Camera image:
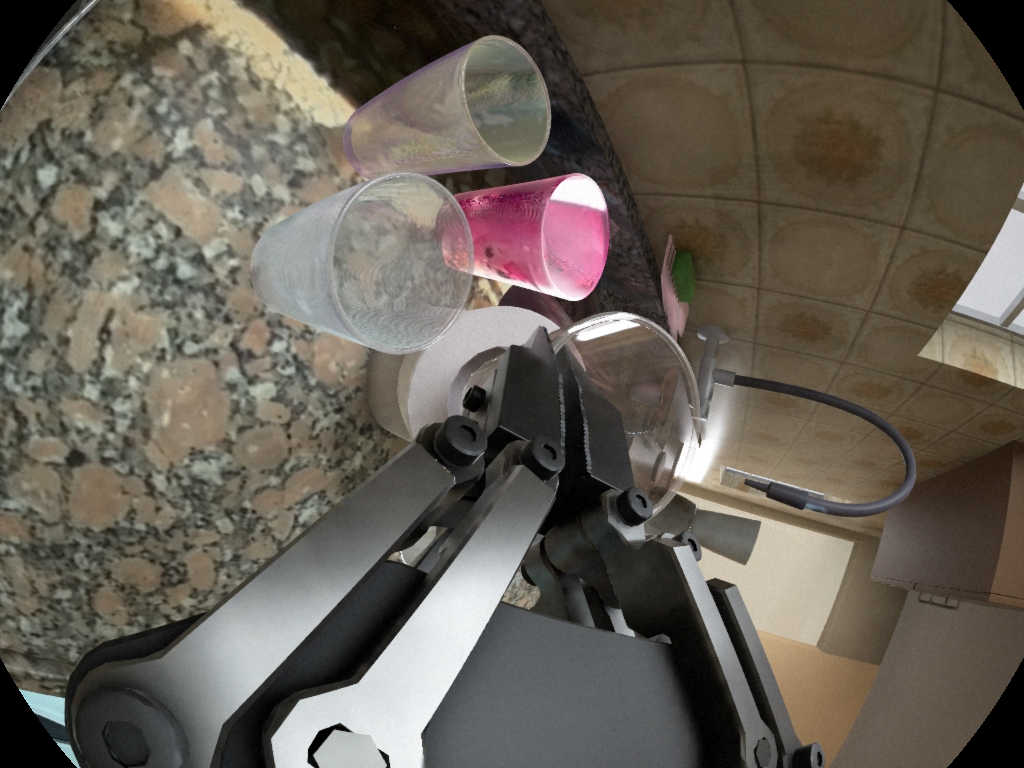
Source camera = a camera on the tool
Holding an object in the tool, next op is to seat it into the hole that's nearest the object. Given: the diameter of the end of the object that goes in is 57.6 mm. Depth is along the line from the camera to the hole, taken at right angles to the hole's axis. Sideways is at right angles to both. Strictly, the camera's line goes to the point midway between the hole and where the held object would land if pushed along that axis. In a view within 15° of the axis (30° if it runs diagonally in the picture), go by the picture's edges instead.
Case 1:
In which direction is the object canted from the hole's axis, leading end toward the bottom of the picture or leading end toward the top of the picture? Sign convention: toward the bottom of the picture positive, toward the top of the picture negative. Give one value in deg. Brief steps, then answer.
Leading end at (508, 407)
50 mm back along its center line: (556, 415)
If it were straight, that would be at (552, 431)
The difference has a component of 16.0 px toward the top of the picture
At about 2.65 px/mm, that's 16.0 / 2.65 = 6.0 mm
Its back end leans asin(6.0 / 50) = 7° that way, so its leading end points toward the bottom of the picture
Final answer: 7
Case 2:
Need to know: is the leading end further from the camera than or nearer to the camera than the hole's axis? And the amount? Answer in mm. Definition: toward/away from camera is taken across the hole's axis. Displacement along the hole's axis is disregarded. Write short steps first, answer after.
Leading end at (508, 407), hole at (505, 404)
Gap along the axis ≈ 4.4 mm
Pushed straight in, it lands at (505, 406)
Its miss has a component of 0.7 px further from the camera
Scale that way ≈ 1.86 px/mm
Offset = 0.7 / 1.86 = 0.4 mm
Final answer: further, 0.4 mm
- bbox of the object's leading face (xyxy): [458, 357, 553, 457]
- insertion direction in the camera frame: [-0.34, -0.12, 0.93]
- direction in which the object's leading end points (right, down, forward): [-0.38, 0.00, 0.93]
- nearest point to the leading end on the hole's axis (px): (507, 406)
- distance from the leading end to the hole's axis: 0.7 mm
